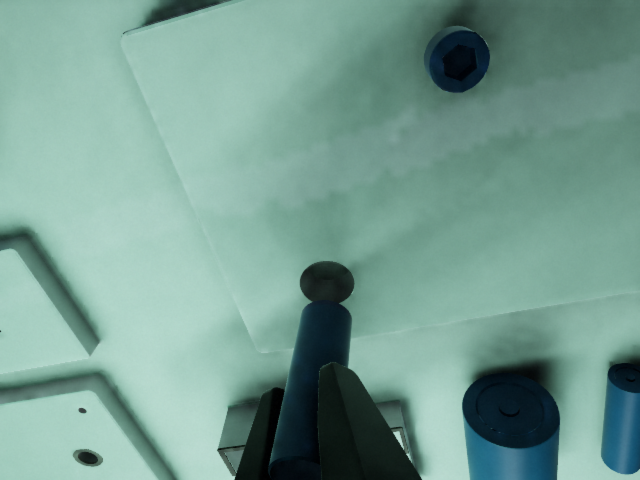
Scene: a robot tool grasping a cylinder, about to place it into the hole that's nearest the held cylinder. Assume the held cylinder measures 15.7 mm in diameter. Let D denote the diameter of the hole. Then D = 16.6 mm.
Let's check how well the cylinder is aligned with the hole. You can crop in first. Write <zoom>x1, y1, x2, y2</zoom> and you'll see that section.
<zoom>200, 110, 570, 480</zoom>
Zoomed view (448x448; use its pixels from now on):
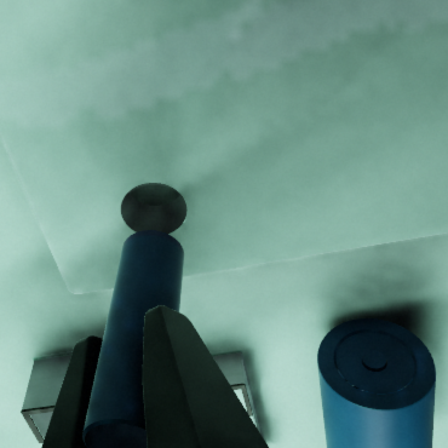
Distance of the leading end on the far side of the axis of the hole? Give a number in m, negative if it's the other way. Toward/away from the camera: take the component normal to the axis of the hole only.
0.0076
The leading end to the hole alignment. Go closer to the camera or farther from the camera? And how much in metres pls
Closer, 0.0076 m
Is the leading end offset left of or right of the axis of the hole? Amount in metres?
Right, 0.0003 m
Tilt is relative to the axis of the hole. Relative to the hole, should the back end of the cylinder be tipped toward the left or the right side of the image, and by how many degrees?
Toward the right side, 4 degrees
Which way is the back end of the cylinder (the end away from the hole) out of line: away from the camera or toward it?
Away from the camera
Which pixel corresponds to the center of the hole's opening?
(153, 210)
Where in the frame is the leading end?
(153, 251)
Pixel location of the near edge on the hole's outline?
(154, 183)
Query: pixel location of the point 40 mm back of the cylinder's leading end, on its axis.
(131, 399)
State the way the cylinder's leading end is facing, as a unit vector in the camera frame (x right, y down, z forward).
[0.12, -0.58, 0.81]
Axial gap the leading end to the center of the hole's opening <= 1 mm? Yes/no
No
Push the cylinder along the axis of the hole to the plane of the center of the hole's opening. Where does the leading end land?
(153, 233)
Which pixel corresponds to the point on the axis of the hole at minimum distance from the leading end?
(153, 228)
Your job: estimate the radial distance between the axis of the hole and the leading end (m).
0.0076 m
